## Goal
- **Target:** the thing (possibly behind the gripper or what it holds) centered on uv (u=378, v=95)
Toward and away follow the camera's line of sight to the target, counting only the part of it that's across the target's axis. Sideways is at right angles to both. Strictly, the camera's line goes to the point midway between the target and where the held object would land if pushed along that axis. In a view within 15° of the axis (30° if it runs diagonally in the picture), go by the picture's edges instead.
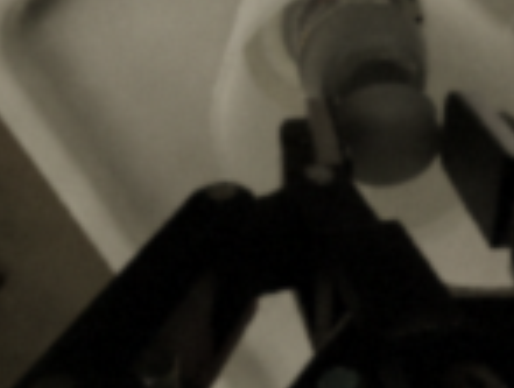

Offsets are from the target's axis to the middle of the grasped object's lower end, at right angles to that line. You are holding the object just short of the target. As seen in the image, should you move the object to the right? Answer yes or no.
Yes
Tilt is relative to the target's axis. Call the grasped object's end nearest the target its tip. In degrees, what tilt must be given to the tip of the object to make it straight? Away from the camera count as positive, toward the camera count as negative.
+13°
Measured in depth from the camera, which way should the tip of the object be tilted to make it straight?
Away from the camera
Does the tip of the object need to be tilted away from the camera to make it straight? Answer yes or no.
yes
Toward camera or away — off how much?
4.6 mm away from the camera.
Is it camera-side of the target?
No.
